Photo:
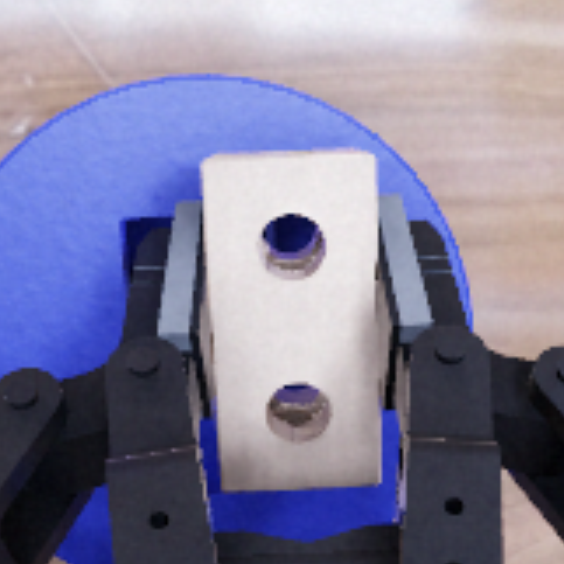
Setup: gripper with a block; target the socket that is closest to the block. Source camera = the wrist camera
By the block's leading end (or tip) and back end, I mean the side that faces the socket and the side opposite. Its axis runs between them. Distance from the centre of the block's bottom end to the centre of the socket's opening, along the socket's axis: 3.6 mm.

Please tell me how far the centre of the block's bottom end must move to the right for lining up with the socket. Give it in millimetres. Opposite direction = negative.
-22
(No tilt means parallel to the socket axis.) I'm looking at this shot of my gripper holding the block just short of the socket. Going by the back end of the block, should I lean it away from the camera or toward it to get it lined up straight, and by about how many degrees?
Away from the camera, 3°
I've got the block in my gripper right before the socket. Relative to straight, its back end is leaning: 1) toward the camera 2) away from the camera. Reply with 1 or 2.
1
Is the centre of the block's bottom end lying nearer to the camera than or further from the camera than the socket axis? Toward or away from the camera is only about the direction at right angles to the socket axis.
Nearer
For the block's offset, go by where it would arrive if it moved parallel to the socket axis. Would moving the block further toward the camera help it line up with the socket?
No
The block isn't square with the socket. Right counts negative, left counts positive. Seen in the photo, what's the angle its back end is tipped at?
7°
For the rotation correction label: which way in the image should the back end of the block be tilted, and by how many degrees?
Right, 7°
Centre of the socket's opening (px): (206, 361)
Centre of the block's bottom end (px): (290, 296)
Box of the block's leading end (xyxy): [213, 148, 363, 434]
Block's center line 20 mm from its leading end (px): (293, 319)
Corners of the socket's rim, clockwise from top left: (119, 219), (273, 209), (288, 486), (147, 498)
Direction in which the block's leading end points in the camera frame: [-0.06, -0.11, 0.99]
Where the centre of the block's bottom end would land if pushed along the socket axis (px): (288, 292)
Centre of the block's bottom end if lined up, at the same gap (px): (207, 366)
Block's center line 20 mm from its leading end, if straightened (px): (307, 319)
